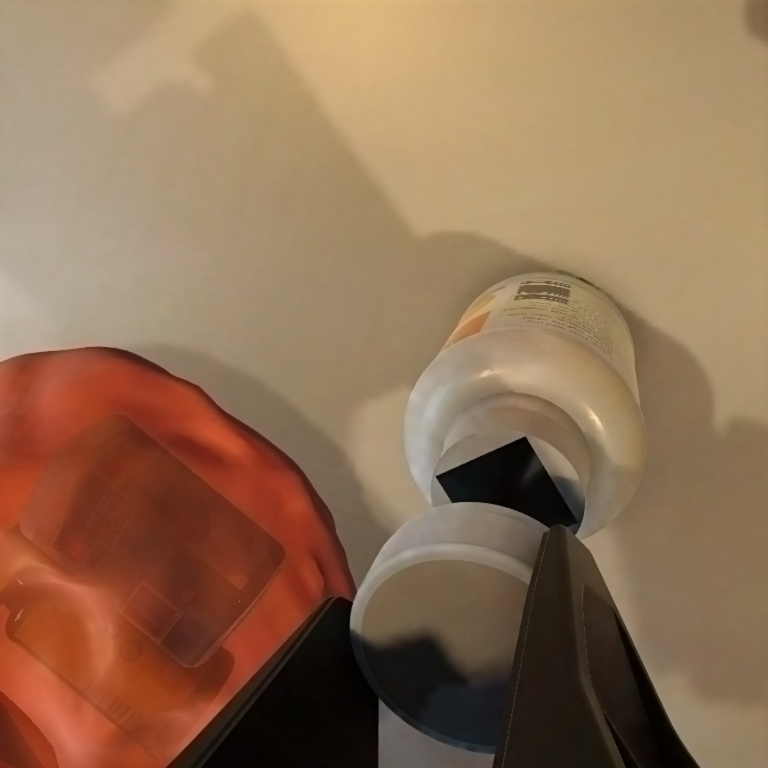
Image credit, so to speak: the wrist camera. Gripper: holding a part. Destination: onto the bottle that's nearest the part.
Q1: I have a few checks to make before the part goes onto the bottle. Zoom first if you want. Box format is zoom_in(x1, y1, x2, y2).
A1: zoom_in(360, 310, 740, 690)
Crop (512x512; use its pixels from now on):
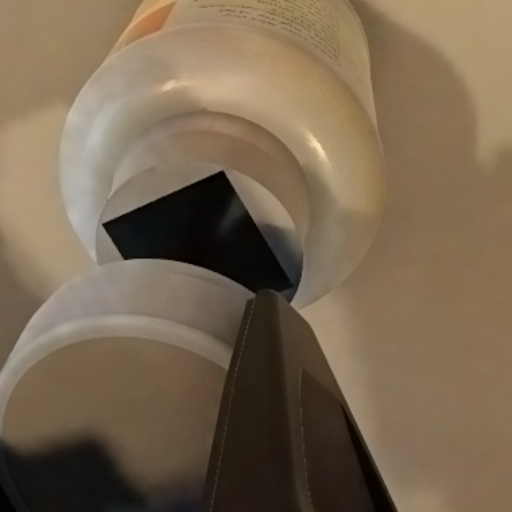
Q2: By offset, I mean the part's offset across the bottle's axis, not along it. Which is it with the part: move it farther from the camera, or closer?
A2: Move it closer to the camera, 6.2 mm.
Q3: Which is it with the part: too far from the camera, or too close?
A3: Too far from the camera, 6.2 mm.
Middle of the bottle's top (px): (195, 255)
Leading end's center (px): (165, 390)
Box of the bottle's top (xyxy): [95, 160, 303, 343]
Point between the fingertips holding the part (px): (112, 358)
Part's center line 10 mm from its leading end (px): (151, 441)
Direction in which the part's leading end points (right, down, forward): [0.30, -0.33, 0.89]
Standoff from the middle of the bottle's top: 24.1 mm
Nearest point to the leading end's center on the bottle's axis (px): (171, 351)
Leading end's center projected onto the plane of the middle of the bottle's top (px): (190, 289)
